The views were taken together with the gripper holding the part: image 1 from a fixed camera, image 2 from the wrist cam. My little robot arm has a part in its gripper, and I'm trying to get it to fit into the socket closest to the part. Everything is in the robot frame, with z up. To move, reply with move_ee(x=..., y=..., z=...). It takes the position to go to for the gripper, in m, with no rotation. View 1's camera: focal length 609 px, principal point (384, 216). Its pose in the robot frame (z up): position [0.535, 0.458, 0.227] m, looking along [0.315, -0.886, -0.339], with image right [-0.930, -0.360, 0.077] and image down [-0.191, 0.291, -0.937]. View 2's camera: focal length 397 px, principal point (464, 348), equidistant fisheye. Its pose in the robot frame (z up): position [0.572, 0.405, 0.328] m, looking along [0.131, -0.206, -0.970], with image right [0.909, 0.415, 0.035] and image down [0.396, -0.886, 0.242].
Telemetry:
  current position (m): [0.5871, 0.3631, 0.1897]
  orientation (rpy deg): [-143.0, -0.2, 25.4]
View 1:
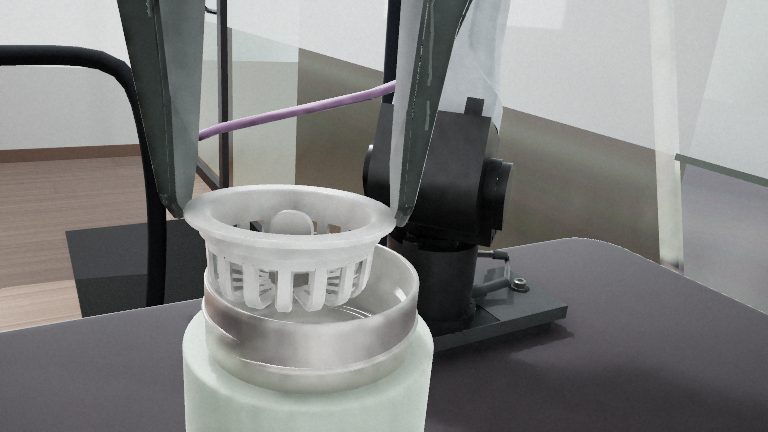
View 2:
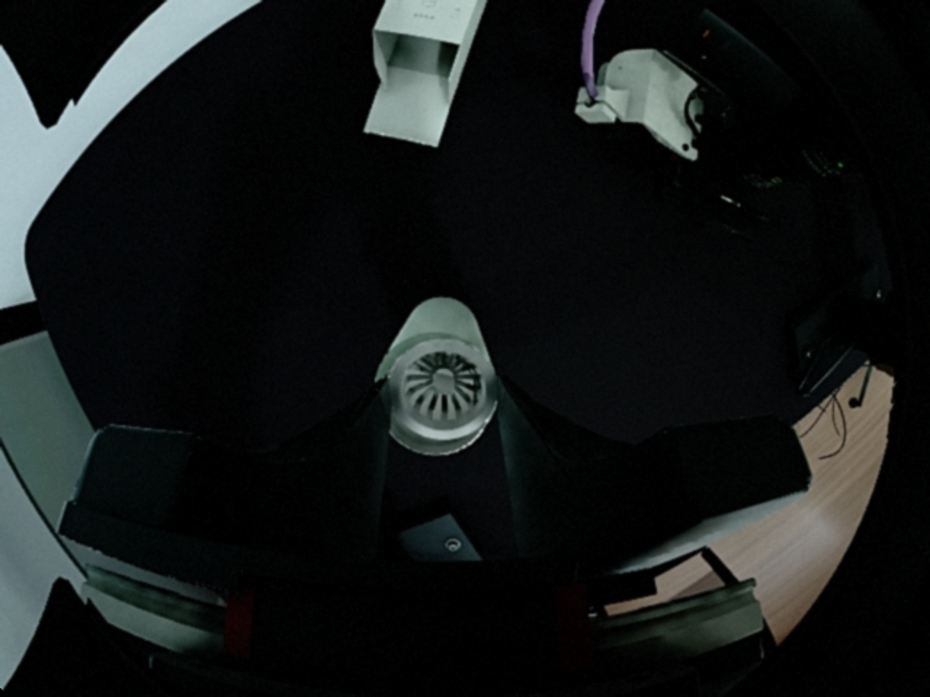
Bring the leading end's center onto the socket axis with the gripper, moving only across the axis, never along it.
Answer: move_ee(x=0.5894, y=0.3472, z=0.1897)

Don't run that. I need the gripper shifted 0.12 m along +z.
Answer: move_ee(x=0.5871, y=0.3631, z=0.3097)
